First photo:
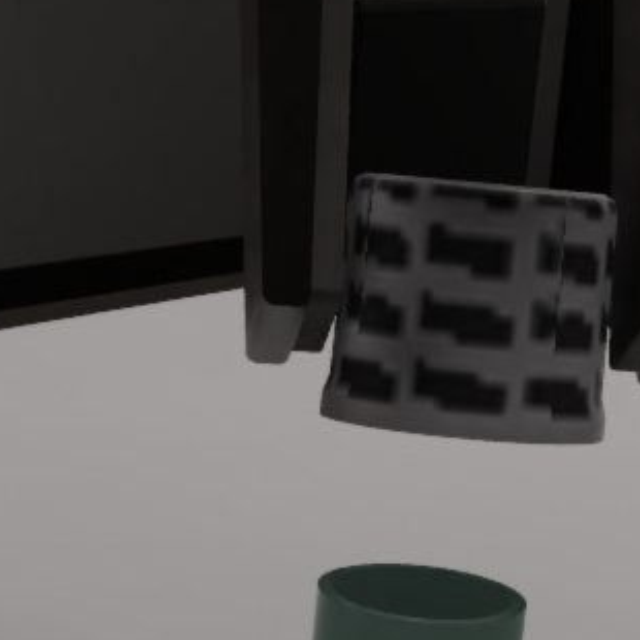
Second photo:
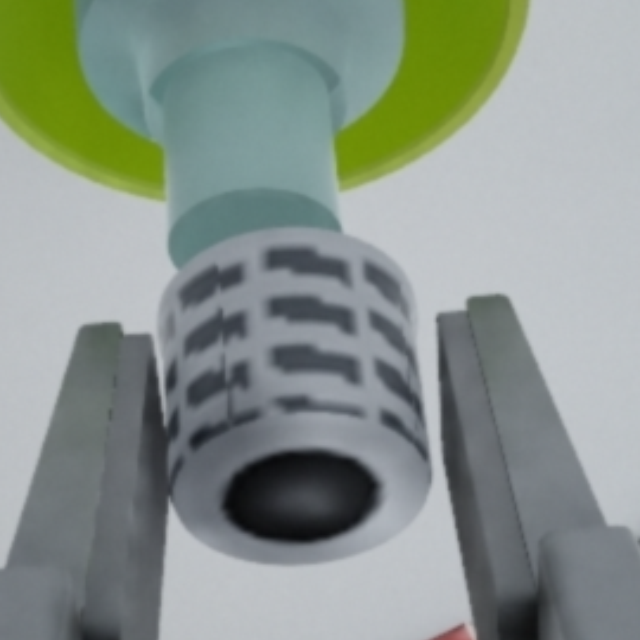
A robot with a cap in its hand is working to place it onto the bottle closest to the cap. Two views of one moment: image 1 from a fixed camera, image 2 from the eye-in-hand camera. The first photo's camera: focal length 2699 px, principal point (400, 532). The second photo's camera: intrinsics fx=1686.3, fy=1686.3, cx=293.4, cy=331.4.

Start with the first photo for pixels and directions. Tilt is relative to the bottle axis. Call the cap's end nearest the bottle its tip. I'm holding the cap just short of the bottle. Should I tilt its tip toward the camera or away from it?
Away from the camera.
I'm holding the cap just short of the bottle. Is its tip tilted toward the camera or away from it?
Toward the camera.
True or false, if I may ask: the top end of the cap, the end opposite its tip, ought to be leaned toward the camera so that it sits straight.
True
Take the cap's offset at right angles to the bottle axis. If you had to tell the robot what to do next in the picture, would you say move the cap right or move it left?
I'd say move it left.
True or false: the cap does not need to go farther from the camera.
True
